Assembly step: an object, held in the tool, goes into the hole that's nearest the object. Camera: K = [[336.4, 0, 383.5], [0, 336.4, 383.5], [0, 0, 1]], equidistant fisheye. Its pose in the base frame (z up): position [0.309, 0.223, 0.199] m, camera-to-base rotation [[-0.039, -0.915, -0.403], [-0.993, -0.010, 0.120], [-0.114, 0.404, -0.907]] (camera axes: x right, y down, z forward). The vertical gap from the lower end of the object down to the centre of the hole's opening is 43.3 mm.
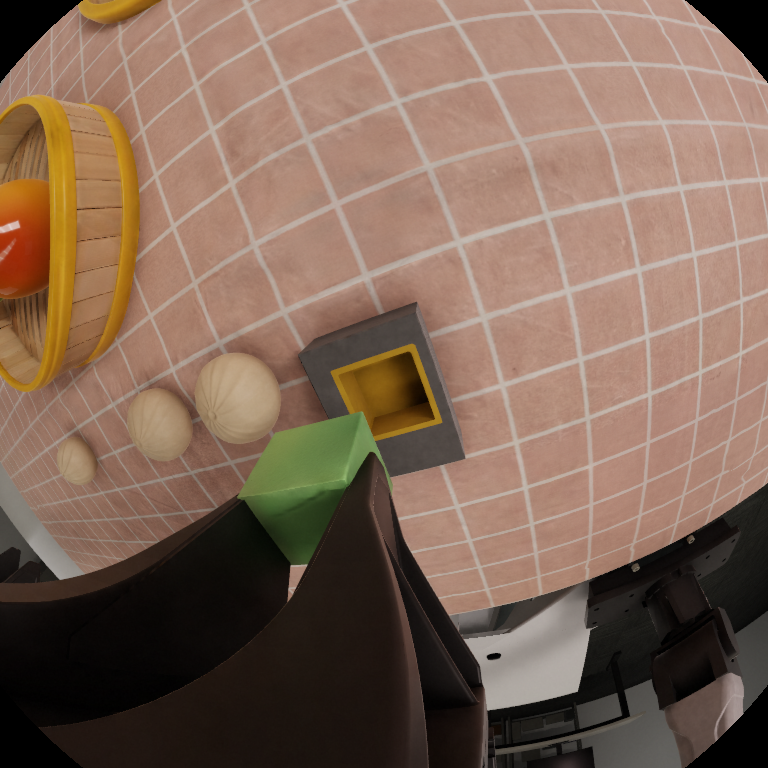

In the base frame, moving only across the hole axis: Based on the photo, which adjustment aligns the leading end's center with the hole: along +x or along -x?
+x
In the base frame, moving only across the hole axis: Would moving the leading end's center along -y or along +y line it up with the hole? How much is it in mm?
14.6 mm -y
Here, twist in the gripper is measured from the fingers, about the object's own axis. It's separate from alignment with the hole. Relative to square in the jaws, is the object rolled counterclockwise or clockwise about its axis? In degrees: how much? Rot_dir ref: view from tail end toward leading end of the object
2 degrees counterclockwise
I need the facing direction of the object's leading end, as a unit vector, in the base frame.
[0.05, 0.07, -1.00]
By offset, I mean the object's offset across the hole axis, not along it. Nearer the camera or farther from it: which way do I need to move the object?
Nearer the camera.
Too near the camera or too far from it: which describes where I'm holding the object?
Too far from it.
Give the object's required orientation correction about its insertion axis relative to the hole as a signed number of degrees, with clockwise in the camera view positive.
-4°
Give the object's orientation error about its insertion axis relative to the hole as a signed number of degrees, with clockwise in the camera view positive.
4°
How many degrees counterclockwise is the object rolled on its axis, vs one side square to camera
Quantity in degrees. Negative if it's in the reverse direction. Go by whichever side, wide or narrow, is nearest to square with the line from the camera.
+34
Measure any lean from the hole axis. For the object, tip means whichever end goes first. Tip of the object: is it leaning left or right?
Left.
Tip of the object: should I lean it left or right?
Right.
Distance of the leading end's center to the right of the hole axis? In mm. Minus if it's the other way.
-12.4
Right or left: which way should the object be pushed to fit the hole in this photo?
It should be pushed to the right.
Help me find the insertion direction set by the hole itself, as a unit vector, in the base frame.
[0.00, 0.00, -1.00]
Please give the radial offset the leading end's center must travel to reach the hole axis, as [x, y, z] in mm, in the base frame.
[4.4, -14.6, 0.0]
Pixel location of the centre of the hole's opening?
[387, 397]
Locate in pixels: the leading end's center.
[335, 460]
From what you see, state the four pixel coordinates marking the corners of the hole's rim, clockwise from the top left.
[337, 374], [410, 350], [435, 419], [367, 438]
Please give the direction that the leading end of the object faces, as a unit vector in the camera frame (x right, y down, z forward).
[0.04, -0.45, 0.89]
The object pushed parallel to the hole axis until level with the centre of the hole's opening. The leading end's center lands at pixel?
[356, 405]
